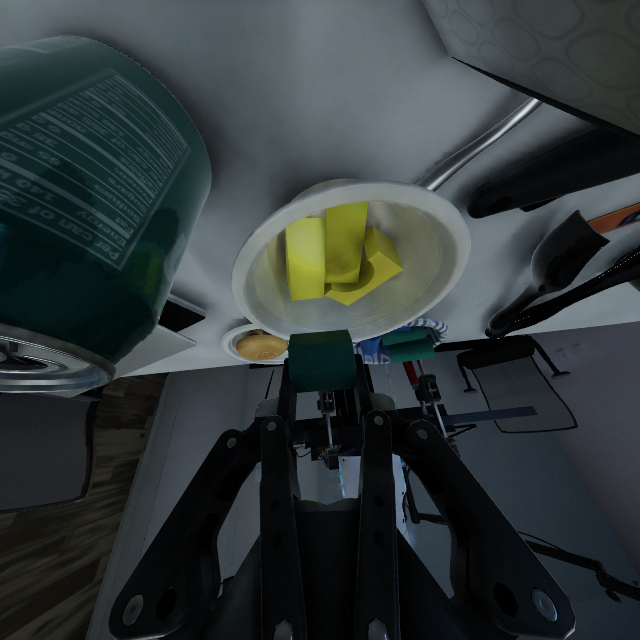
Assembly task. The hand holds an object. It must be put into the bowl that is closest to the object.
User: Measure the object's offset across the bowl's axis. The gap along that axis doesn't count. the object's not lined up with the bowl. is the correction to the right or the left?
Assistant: to the right
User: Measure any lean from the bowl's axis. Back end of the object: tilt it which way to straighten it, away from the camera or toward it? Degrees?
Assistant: Toward the camera, 10°
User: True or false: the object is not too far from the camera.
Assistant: False
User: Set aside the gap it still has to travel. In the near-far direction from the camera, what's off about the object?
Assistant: It's too far from the camera.
